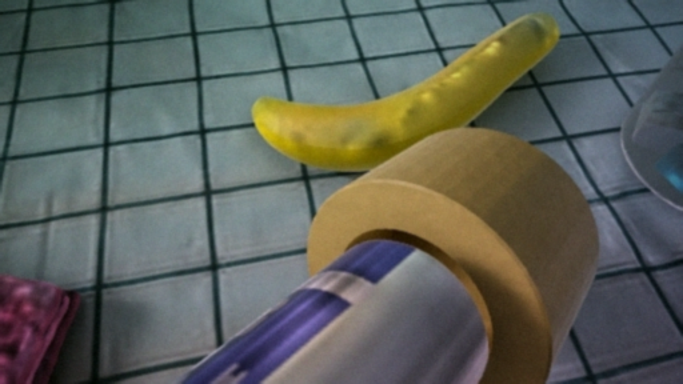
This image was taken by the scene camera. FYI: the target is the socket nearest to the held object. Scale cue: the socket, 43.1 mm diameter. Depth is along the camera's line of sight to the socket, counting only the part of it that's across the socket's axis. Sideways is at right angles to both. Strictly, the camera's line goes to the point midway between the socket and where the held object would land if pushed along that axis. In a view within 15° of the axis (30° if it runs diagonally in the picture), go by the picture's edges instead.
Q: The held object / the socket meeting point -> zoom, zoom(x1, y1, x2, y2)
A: zoom(250, 34, 600, 384)
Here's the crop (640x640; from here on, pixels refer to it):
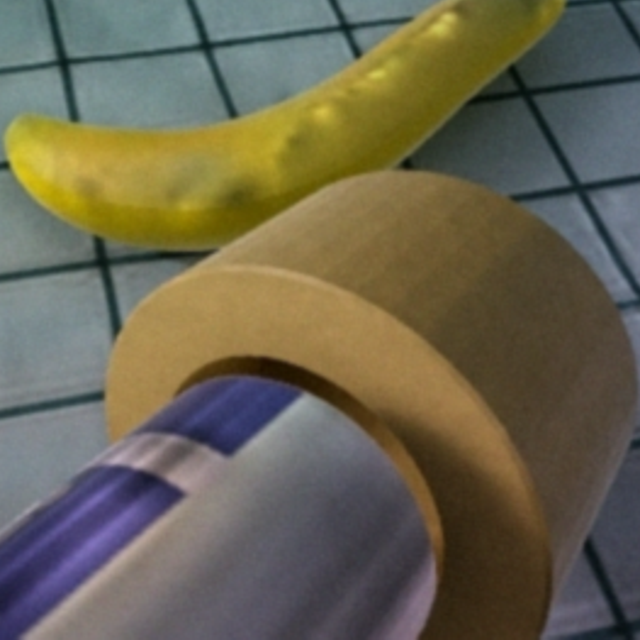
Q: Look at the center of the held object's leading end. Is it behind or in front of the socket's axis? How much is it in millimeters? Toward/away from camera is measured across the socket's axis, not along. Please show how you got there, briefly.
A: Leading end at [295, 506], socket at [289, 499]
Gap along the axis ≈ 8.3 mm
Pushed straight in, it lands at [328, 470]
Its miss has a component of 47.8 px toward the viewer
Scale that way ≈ 5.17 px/mm
Offset = 47.8 / 5.17 = 9.2 mm
=> In front, 9.2 mm
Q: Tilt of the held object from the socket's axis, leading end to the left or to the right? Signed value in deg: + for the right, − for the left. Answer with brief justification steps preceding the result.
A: Leading end at [295, 506]
10 mm back along its center line: [249, 554]
If it were straight, that would be at [250, 554]
The difference has a component of 0.9 px to the left
At about 9.14 px/mm, that's 0.9 / 9.14 = 0.1 mm
Its back end leans asin(0.1 / 10) = 1° that way, so its leading end points to the right
=> +1
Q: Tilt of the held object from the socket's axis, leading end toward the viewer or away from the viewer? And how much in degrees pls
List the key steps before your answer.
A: If it were straight, the held object would be seen about 48° from end-on
It's seen about 49° from end-on
Its back end leans 49 - 48 = 1° away from the viewer, so its leading end points toward the viewer
=> Toward, 1 deg
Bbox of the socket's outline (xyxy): [164, 356, 443, 634]
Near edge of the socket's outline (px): [370, 410]
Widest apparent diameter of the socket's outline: 332 px
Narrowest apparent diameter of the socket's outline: 215 px
